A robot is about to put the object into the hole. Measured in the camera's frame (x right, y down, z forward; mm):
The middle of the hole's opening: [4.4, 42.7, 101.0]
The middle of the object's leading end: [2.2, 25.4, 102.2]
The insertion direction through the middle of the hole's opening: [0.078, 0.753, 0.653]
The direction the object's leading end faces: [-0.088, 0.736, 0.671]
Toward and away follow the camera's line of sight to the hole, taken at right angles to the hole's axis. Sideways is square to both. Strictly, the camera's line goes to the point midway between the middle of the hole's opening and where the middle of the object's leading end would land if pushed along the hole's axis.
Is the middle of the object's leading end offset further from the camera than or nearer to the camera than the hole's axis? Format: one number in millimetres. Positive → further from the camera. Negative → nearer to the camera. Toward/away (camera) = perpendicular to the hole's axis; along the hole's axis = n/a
12

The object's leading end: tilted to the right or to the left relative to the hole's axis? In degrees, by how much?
9 deg left

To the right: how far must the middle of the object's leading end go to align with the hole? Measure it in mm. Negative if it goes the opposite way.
0

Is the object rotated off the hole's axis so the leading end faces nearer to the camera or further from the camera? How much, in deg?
2 deg further
